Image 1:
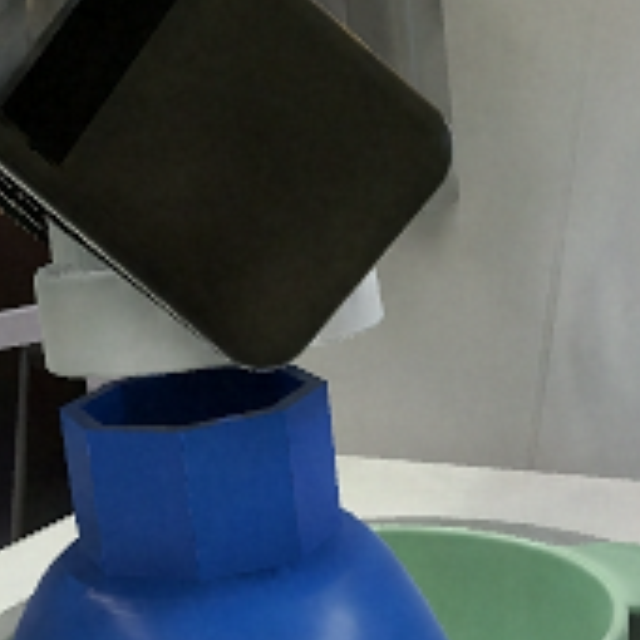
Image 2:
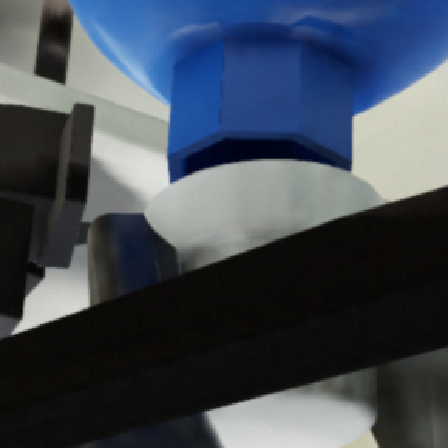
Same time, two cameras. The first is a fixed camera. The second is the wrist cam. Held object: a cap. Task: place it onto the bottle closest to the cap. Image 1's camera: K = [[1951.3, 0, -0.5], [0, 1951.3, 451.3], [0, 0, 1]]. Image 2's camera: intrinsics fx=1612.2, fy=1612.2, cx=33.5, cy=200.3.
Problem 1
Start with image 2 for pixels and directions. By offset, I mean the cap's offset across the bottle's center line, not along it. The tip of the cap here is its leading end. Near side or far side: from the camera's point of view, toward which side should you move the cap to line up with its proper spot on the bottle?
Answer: Near side

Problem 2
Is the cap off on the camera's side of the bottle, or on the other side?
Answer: the other side

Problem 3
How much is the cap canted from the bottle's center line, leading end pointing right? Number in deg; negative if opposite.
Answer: -6

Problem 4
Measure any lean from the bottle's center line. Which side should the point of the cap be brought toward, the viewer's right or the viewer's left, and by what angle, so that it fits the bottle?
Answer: The viewer's right, 6°

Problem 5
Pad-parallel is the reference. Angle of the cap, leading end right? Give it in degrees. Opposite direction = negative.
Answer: 1
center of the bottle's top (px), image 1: [191, 394]
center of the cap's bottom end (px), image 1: [214, 347]
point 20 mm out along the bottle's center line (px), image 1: [156, 128]
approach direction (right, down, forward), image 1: [0.15, 0.95, 0.26]
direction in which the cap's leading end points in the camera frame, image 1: [0.17, 0.97, 0.15]
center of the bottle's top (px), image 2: [259, 177]
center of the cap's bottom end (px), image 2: [262, 215]
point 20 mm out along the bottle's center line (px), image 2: [251, 356]
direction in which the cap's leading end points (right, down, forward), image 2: [-0.01, -0.88, 0.47]
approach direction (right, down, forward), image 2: [0.10, -0.88, 0.46]
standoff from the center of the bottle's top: 3.1 mm
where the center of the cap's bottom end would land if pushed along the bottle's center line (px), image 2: [263, 188]
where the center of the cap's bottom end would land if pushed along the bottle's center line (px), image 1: [219, 387]

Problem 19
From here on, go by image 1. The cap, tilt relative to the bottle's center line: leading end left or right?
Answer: right

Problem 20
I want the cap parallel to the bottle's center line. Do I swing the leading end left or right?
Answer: left
